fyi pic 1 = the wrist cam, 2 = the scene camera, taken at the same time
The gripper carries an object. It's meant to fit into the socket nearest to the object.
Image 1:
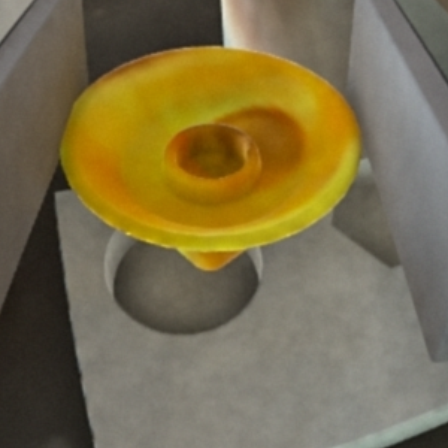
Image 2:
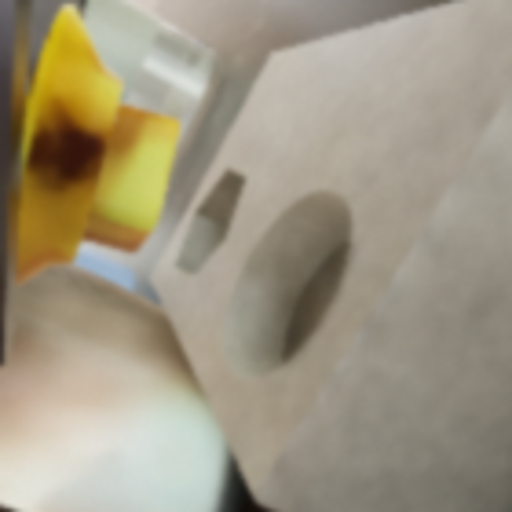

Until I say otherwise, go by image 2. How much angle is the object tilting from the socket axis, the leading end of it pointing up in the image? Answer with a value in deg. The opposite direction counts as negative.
11
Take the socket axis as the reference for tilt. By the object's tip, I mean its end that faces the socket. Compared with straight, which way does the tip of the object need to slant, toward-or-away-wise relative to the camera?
Away from the camera
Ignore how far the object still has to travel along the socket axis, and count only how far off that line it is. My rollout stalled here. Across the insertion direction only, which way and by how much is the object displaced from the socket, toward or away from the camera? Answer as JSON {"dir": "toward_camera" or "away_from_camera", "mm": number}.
{"dir": "away_from_camera", "mm": 4.2}
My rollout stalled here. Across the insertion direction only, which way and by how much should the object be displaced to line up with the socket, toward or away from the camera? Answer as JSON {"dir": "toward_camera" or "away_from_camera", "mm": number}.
{"dir": "toward_camera", "mm": 4.2}
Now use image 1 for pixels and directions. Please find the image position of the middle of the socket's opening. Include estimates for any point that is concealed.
x=182, y=262
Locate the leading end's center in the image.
x=211, y=218
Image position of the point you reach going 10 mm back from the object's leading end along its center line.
x=211, y=168
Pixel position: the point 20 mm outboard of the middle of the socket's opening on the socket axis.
x=174, y=201
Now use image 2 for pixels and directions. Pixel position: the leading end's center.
x=158, y=191
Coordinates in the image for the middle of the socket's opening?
x=279, y=282
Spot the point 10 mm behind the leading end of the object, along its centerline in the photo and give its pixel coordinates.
x=83, y=170
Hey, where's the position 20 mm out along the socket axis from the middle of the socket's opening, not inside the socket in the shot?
x=141, y=214
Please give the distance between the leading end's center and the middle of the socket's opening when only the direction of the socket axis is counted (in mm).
18.6
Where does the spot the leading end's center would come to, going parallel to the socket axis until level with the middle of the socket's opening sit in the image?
x=279, y=252
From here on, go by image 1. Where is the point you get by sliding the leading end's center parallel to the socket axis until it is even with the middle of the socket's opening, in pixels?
x=214, y=273
